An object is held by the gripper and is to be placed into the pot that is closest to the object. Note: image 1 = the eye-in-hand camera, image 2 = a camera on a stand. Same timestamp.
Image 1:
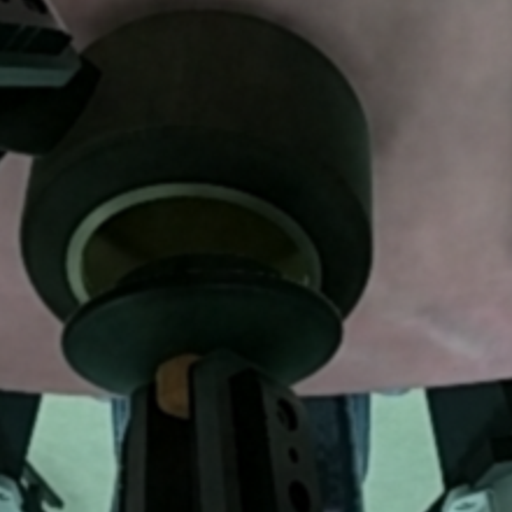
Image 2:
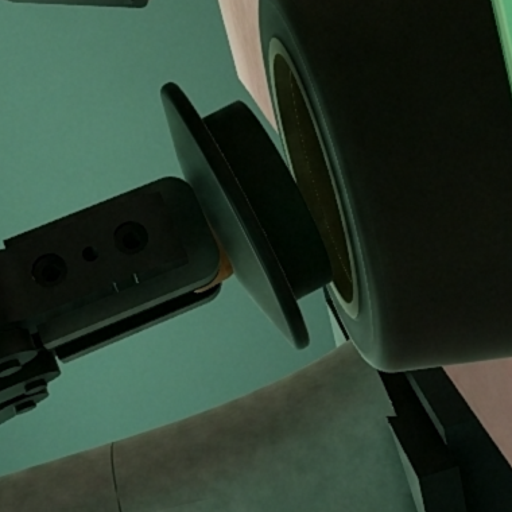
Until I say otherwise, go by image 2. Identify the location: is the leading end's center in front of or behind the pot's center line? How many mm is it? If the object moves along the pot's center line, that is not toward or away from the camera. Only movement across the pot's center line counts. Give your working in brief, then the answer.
Image 2: leading end at (284, 191), pot at (311, 179)
Image 1: leading end at (200, 304), pot at (192, 284)
Let g be the gap along the axis, d the offset away from image 2's camera, and s the offset downward in image 2
s ≈ 0.8 mm
In image 2 it looks 5.9 mm out along the axis: 0.99 g + 0.13 d = 5.9
In image 1 it looks 2.2 mm across the axis (right is positive): -0.87 d + 0.5 s = 2.2
Solving: g = 6.2 mm, d = -2.1 mm
Answer: 2.1 mm in front

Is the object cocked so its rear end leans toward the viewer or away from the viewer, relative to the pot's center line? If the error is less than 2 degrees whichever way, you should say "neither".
neither

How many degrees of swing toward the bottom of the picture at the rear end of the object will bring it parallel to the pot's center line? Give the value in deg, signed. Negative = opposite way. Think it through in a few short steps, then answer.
Leading end at (284, 191)
10 mm back along its center line: (242, 213)
If it were straight, that would be at (238, 204)
The difference has a component of 9.5 px toward the bottom of the picture
At about 4.87 px/mm, that's 9.5 / 4.87 = 2.0 mm
Its rear end leans asin(2.0 / 10) = 12° that way, so its leading end points toward the top of the picture
Answer: -12
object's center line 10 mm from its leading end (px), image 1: (202, 344)
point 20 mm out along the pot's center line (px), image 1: (186, 354)
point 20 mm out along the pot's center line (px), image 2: (219, 206)
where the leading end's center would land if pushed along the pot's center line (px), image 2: (313, 182)
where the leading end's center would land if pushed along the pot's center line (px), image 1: (201, 284)

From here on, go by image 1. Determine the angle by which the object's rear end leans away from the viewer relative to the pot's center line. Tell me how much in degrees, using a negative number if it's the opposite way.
9

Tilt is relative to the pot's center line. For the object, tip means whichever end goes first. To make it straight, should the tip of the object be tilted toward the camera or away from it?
The tip should be tilted 9° away from the camera.
